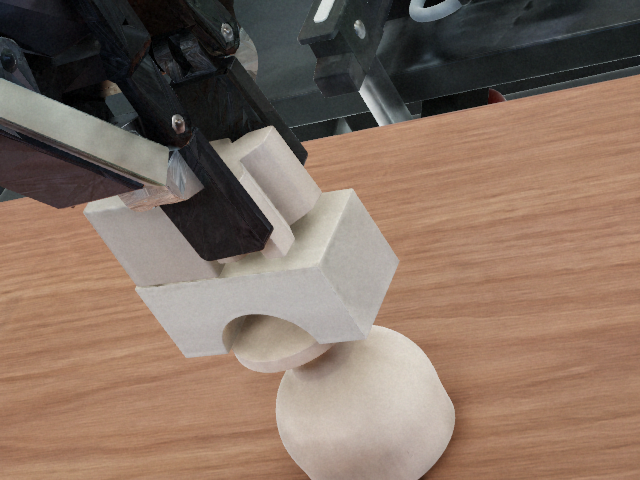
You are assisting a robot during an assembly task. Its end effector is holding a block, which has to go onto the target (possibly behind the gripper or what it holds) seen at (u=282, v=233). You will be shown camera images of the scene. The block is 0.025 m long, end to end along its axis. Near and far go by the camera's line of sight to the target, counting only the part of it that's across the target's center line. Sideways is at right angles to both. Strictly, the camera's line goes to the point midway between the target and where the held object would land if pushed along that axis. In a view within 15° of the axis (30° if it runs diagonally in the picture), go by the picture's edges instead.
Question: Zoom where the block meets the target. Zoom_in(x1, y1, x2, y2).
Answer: zoom_in(170, 120, 400, 350)
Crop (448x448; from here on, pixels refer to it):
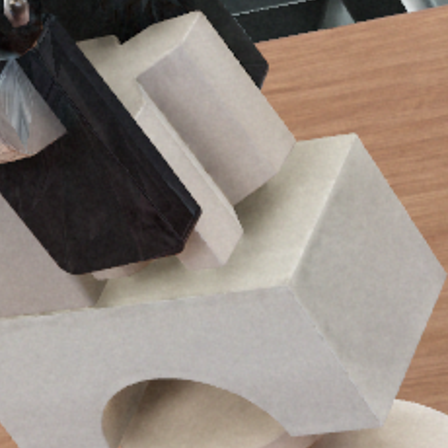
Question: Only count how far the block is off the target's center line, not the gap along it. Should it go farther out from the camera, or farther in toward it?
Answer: Farther out from the camera, 2 mm.
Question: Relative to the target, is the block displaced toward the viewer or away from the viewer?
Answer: Toward the viewer
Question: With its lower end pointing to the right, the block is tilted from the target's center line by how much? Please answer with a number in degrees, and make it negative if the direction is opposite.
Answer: 3
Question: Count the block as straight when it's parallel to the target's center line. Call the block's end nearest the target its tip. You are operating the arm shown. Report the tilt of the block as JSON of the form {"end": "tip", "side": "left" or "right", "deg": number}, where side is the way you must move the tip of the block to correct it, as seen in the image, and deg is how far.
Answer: {"end": "tip", "side": "left", "deg": 3}
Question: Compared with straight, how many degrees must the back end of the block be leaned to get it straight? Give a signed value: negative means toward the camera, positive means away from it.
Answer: -3°
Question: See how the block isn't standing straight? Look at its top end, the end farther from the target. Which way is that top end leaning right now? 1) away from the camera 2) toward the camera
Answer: 1
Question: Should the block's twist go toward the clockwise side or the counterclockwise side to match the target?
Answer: counterclockwise
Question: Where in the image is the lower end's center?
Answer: (196, 210)
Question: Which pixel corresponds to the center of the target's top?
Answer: (218, 220)
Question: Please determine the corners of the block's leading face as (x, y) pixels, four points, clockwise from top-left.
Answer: (169, 156), (299, 139), (225, 268), (94, 281)
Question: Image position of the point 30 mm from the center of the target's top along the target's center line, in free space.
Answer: (112, 62)
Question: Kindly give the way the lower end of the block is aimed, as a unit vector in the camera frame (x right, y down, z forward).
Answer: [0.52, 0.69, 0.51]
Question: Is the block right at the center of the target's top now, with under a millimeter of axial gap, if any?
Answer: No
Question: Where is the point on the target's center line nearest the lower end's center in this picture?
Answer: (202, 196)
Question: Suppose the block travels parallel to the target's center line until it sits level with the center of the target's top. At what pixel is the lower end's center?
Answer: (213, 235)
